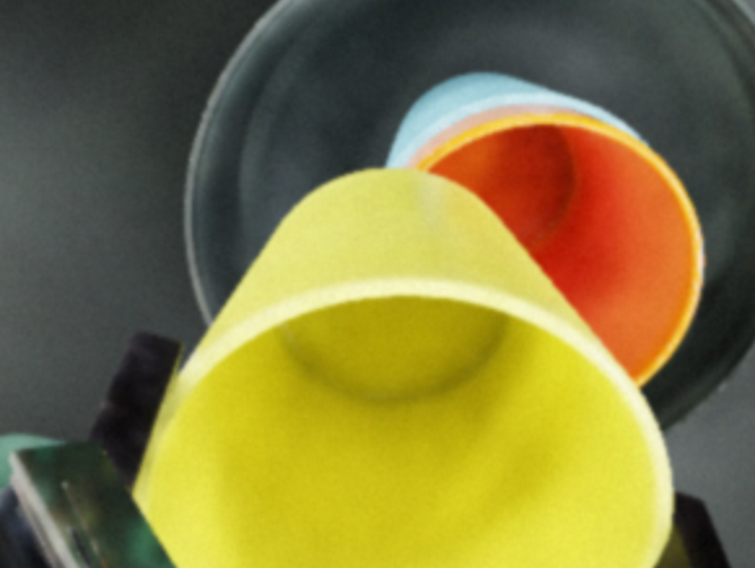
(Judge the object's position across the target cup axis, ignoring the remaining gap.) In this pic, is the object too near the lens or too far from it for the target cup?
Too near

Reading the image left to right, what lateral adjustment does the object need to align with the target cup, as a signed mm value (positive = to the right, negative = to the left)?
+31 mm

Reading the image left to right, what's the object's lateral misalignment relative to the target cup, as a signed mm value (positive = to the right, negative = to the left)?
-31 mm

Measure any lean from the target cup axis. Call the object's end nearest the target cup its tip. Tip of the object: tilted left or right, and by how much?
Right by 2.5°

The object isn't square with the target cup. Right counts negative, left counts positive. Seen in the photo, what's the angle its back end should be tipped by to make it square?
-2.5°
